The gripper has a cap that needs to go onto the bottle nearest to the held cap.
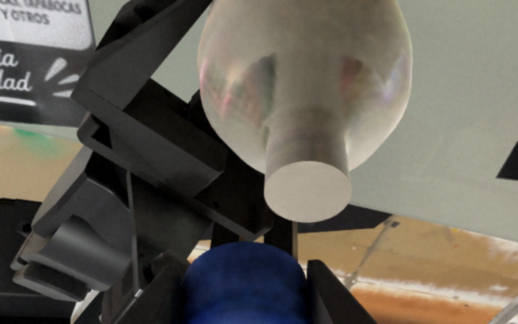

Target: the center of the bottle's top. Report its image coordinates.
x=307, y=193

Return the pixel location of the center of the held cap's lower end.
x=244, y=289

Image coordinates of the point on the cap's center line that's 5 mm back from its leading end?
x=245, y=306

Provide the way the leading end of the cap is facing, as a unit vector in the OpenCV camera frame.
[-0.04, -0.51, 0.86]

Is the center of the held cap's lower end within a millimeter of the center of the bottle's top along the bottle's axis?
no

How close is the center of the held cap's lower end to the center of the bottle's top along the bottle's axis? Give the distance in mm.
32 mm

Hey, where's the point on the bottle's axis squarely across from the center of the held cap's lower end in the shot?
x=310, y=294

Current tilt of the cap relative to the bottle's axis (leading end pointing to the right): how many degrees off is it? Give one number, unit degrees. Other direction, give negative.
-5

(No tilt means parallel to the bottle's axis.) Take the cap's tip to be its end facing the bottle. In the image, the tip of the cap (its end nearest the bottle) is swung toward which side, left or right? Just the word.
left

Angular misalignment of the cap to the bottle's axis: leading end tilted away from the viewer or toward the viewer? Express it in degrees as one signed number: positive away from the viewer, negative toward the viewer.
11

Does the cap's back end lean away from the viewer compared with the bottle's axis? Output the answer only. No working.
no

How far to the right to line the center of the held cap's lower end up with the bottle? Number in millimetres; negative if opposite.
15

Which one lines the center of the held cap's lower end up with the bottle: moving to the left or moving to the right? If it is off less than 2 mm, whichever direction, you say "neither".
right

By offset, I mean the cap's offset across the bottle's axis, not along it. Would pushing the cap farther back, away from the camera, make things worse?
No

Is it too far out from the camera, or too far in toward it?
Too far in toward the camera, 1 mm.
